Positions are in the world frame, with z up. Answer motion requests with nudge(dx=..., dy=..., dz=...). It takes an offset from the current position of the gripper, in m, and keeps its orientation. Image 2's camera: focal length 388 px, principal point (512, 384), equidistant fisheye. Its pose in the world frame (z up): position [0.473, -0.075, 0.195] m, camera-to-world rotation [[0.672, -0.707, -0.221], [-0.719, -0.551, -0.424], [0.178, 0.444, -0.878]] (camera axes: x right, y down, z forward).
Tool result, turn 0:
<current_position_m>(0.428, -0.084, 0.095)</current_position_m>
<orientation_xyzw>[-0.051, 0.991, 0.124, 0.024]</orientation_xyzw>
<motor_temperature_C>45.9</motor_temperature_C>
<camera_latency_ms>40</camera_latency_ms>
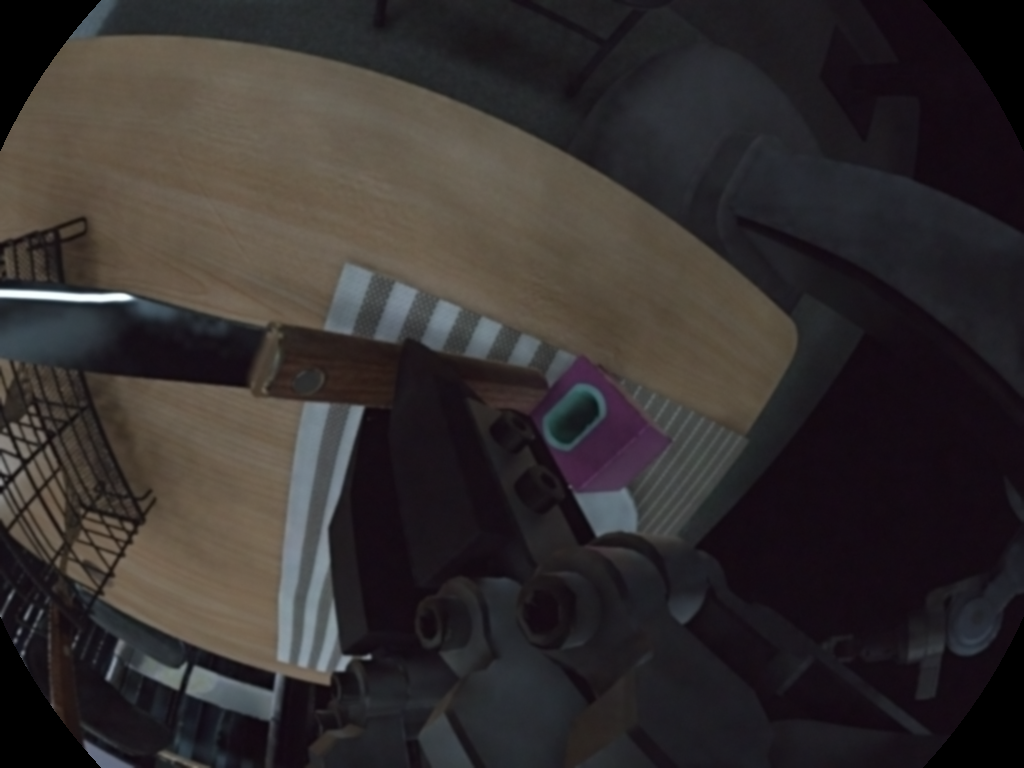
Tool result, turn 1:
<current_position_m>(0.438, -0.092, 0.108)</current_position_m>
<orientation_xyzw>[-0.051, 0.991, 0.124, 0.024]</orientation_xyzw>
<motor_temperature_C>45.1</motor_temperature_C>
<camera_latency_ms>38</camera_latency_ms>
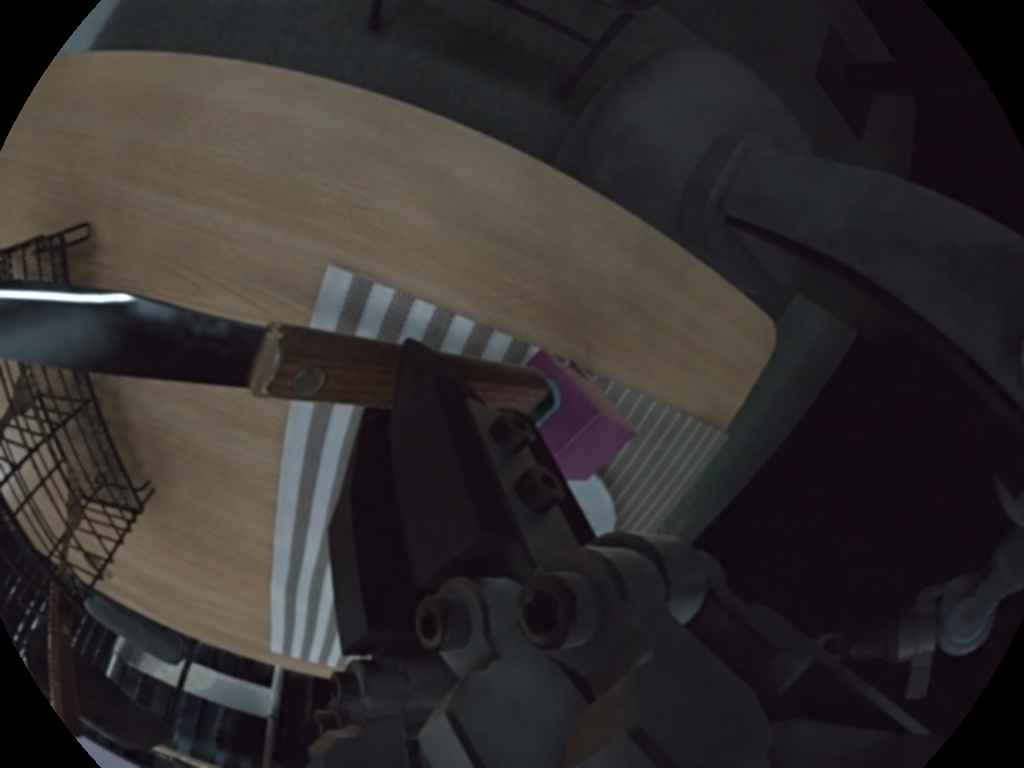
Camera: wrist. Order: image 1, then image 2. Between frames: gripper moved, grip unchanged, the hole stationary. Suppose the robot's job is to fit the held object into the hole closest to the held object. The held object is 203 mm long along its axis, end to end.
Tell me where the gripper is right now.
(0.438, -0.092, 0.108)
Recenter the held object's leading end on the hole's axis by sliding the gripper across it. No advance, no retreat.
nudge(dx=-0.004, dy=-0.002, dz=0.002)
